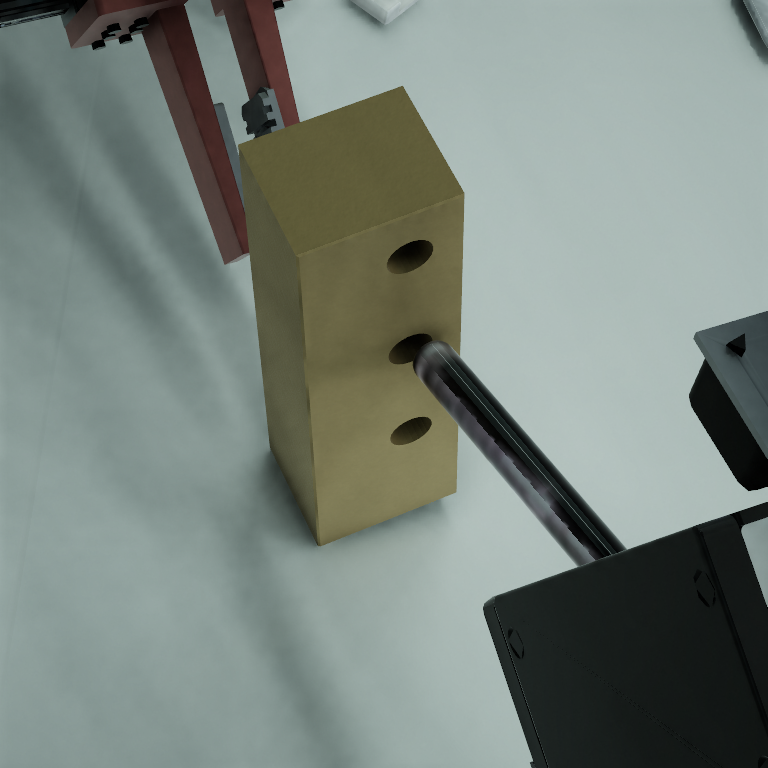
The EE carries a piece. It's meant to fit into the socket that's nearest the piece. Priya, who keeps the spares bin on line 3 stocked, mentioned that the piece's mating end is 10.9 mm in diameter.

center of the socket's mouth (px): [410, 349]
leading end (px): [429, 356]
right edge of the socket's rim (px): [431, 337]
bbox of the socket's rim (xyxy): [388, 333, 432, 364]
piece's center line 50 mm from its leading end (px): [528, 471]
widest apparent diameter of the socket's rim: 48 px
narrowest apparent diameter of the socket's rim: 24 px
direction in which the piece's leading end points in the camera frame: [-0.44, -0.54, 0.72]
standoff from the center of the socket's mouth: 4 mm
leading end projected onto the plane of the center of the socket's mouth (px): [423, 344]
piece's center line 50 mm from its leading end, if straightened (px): [518, 520]
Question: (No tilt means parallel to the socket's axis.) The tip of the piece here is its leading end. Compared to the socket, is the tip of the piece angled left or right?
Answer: Left.
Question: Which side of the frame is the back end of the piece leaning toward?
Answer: Right
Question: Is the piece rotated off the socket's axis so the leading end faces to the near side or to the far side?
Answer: far side
